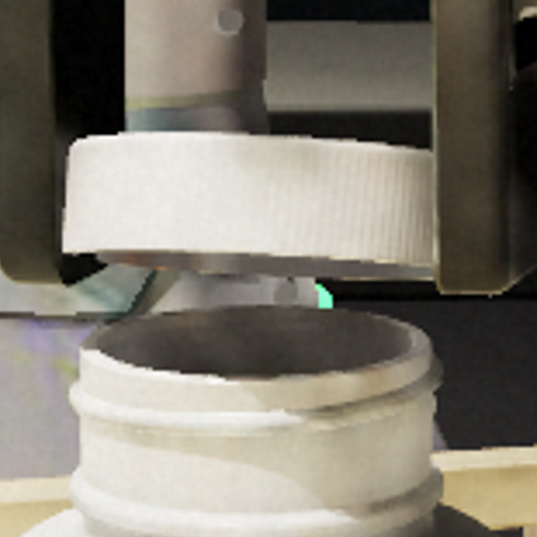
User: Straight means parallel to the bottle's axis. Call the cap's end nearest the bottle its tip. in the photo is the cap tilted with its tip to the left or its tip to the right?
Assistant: left
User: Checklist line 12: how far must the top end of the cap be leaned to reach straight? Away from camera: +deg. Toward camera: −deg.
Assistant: -14°
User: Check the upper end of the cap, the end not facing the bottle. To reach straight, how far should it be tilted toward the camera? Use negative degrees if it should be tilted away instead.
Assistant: 14°
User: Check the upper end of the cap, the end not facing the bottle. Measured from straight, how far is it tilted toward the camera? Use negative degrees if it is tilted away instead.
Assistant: -14°
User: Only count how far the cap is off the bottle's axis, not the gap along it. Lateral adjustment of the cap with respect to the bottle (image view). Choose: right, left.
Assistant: Left
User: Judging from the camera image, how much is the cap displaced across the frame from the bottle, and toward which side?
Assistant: 1 mm toward the right
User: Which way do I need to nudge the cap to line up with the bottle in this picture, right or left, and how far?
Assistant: Left, 1 mm
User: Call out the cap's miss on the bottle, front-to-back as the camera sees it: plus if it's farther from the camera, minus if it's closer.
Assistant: -2 mm
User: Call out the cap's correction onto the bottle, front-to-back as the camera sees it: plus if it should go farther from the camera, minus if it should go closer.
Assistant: +2 mm
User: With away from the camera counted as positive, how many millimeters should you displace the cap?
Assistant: 2 mm
